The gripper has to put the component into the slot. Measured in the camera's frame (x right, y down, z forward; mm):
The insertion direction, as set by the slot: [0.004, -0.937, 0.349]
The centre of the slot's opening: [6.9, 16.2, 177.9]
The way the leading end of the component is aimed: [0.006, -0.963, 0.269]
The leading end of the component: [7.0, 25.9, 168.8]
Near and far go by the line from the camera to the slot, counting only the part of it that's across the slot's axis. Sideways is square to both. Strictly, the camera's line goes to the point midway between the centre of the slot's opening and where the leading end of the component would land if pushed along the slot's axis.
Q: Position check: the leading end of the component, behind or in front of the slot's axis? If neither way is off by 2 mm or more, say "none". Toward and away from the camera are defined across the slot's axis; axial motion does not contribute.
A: In front
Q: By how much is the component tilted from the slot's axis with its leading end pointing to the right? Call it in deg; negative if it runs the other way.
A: 0.3
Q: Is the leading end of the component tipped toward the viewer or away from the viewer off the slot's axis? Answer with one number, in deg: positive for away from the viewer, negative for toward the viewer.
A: -4.8
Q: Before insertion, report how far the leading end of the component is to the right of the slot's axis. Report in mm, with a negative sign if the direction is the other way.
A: 0
